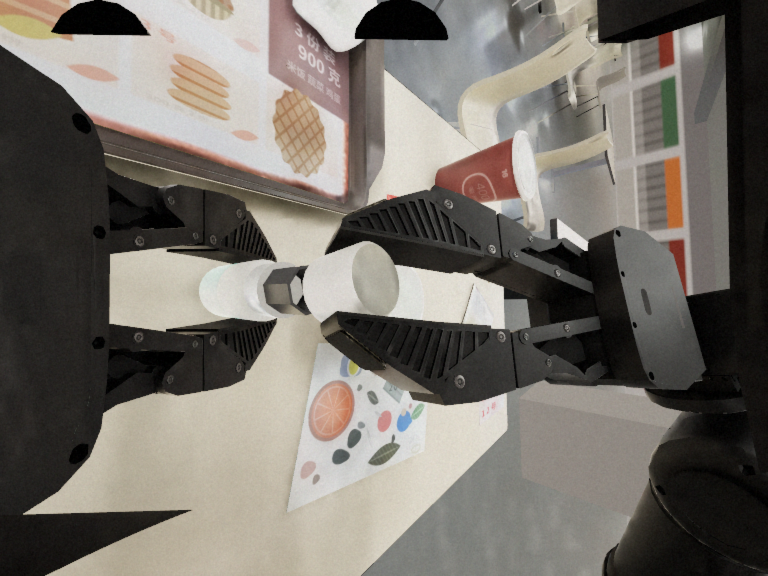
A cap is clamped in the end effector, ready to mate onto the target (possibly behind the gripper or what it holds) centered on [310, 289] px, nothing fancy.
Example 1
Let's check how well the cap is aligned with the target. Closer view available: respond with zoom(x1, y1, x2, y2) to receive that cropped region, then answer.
zoom(250, 230, 400, 380)
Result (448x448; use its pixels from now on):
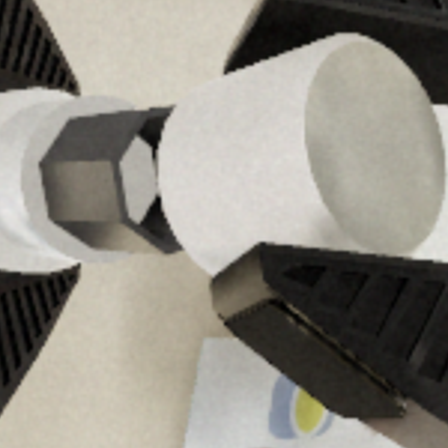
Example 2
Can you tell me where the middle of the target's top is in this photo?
(180, 177)
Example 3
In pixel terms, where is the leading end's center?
(246, 181)
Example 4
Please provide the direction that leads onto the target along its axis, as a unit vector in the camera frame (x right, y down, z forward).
[-0.75, 0.02, 0.66]
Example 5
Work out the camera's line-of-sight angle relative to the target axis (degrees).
34
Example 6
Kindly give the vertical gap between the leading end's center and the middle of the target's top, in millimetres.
20.2
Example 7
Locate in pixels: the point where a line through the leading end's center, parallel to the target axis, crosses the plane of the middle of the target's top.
(165, 182)
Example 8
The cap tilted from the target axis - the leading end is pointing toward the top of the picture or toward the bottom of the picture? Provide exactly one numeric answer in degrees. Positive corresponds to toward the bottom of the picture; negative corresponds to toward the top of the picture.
9
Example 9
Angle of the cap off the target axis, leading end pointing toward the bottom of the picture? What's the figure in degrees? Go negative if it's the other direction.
9
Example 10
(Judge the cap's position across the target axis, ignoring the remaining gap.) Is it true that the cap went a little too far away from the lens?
No
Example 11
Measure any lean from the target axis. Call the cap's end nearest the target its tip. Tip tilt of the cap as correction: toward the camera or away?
As correction, the tip should be tilted 3° away from the camera.
